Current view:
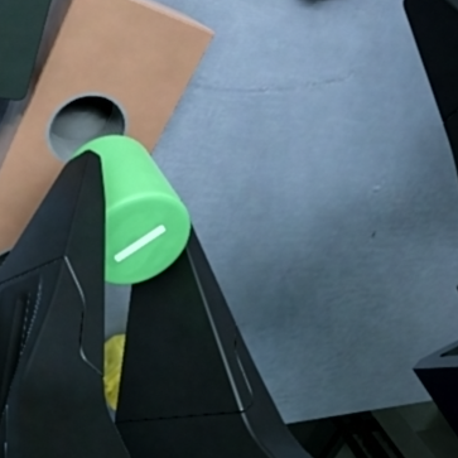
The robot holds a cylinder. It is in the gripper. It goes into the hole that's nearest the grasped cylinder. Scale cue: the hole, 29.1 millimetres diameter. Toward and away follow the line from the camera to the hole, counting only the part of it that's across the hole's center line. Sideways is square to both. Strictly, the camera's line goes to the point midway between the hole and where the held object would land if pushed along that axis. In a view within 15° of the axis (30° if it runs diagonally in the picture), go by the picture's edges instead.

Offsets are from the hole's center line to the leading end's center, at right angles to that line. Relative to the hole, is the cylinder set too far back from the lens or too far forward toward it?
Too far forward toward the lens, 3.5 mm.

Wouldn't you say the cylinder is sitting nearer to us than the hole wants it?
Yes

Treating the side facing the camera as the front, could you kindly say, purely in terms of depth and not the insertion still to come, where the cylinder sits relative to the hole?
In front of it
